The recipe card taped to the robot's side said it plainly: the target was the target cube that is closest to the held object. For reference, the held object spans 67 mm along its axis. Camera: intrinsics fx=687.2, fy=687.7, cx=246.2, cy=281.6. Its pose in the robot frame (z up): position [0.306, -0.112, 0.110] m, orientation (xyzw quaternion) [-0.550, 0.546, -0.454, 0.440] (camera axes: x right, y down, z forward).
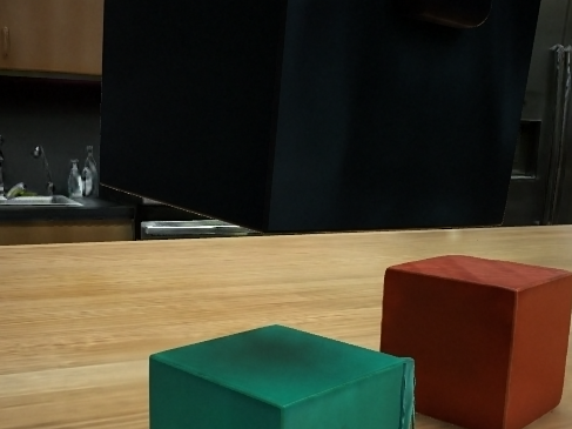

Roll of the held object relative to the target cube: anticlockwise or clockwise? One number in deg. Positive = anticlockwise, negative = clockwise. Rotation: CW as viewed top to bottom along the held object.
-8
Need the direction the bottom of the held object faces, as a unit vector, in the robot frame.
[0.03, 0.06, -1.00]
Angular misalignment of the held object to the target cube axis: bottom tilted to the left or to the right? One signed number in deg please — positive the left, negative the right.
4
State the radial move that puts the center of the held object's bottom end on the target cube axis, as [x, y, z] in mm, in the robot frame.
[-1.7, 1.7, 0.0]
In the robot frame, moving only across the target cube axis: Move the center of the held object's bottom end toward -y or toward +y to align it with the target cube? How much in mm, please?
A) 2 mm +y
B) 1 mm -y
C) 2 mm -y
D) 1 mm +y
A
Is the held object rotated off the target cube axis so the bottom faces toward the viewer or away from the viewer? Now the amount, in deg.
away, 2 degrees
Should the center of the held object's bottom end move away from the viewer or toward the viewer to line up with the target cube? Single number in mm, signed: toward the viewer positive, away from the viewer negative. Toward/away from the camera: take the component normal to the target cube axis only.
2
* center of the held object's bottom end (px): [292, 204]
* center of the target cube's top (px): [281, 356]
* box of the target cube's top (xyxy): [145, 321, 415, 407]
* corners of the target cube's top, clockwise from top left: [145, 353], [278, 321], [415, 358], [283, 407]
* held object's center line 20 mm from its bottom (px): [301, 115]
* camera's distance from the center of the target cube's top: 16.4 cm
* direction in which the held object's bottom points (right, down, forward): [-0.08, 0.97, 0.23]
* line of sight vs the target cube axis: 72 degrees
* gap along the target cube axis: 35 mm
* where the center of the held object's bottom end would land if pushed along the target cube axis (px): [287, 353]
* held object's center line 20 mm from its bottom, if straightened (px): [295, 114]
